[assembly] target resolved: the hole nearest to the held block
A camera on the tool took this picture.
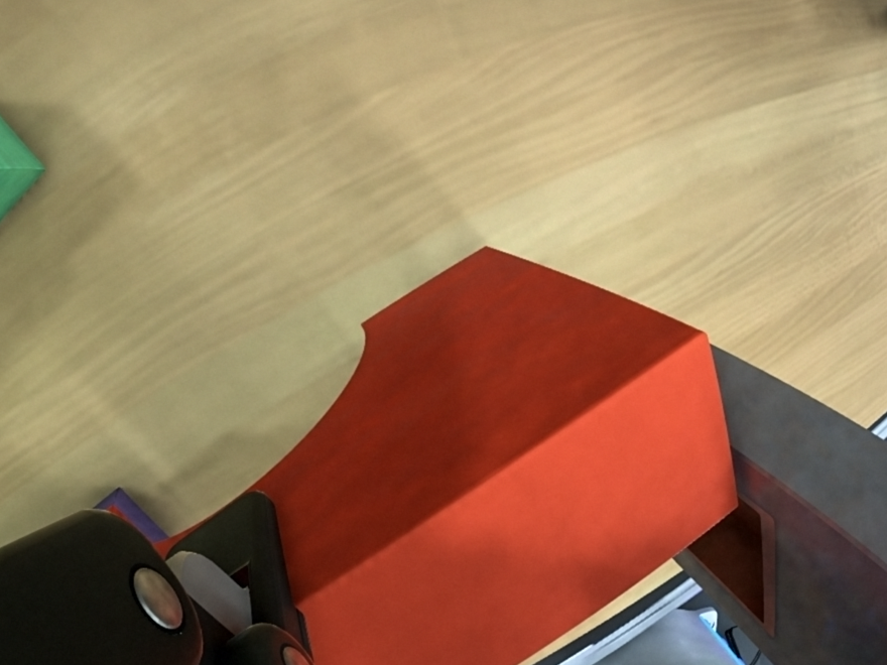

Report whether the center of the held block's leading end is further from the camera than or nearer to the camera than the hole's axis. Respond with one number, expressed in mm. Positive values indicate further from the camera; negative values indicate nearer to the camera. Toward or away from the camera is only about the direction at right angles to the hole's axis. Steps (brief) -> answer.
Leading end at [597, 351], hole at [655, 480]
Gap along the axis ≈ 2.2 mm
Pushed straight in, it lands at [606, 345]
Its miss has a component of 33.1 px nearer to the camera
Scale that way ≈ 1.53 px/mm
Offset = 33.1 / 1.53 = 21.6 mm
So: -21.6

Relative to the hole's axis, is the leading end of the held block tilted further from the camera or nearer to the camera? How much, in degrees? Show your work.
If it were straight, the held block would be seen about 70° from end-on
It's seen about 70° from end-on
Its back end leans 70 - 70 = 0°
So: 0°

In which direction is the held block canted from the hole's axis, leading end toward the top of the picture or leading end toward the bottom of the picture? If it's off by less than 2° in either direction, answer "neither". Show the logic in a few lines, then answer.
Leading end at [597, 351]
50 mm back along its center line: [386, 491]
If it were straight, that would be at [384, 487]
The difference has a component of 4.4 px toward the bottom of the picture
At about 5.19 px/mm, that's 4.4 / 5.19 = 0.8 mm
Its back end leans asin(0.8 / 50) = 1° that way, so its leading end points toward the top of the picture
So: neither

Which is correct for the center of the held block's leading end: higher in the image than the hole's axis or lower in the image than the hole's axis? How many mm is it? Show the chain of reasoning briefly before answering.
Leading end at [597, 351], hole at [655, 480]
Gap along the axis ≈ 2.2 mm
Pushed straight in, it lands at [606, 345]
Its miss has a component of 139.2 px toward the top of the picture
Scale that way ≈ 4.63 px/mm
Offset = 139.2 / 4.63 = 30.1 mm
So: Higher, 30.1 mm

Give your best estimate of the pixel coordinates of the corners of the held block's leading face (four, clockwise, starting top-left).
[486, 244], [706, 330], [738, 507], [542, 362]

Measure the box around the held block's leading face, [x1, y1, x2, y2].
[486, 244, 738, 507]

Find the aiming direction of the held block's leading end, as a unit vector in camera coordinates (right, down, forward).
[0.83, -0.55, -0.01]
